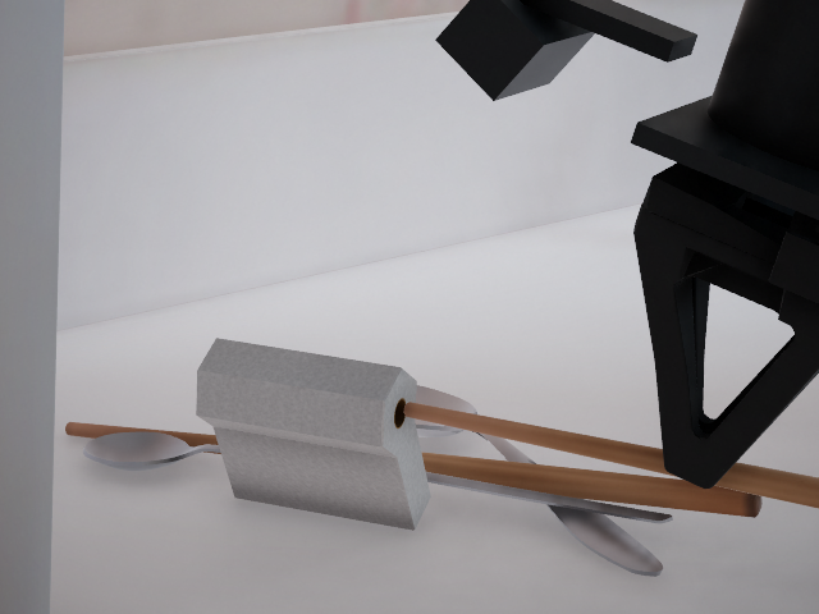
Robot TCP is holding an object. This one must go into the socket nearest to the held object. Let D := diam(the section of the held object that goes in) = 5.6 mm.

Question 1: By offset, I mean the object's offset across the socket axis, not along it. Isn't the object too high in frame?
Yes
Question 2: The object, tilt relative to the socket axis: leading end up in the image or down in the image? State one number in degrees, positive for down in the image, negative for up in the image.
-2
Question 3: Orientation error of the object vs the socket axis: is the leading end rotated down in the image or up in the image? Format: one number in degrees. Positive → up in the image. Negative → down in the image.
2
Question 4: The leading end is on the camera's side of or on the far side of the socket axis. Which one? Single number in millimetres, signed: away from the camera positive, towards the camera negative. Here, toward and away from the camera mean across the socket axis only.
-0.3
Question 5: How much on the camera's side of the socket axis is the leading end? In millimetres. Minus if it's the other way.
0.3
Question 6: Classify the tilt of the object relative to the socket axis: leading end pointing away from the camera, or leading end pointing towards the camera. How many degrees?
0°
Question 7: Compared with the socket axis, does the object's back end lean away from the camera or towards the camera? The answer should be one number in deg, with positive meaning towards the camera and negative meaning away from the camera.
0
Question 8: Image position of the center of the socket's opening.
(400, 413)
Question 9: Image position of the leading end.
(406, 408)
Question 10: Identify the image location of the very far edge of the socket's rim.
(405, 414)
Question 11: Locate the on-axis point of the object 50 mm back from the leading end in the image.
(564, 441)
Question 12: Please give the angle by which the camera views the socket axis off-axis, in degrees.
69°
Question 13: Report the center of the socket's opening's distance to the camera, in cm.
80.7 cm
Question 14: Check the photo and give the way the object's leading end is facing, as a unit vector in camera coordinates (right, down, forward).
[-0.91, -0.17, 0.37]
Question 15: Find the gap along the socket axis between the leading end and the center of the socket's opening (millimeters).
1.7 mm
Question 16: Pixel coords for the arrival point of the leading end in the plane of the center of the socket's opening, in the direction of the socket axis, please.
(400, 408)
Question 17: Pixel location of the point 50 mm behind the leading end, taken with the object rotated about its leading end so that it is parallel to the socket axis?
(565, 435)
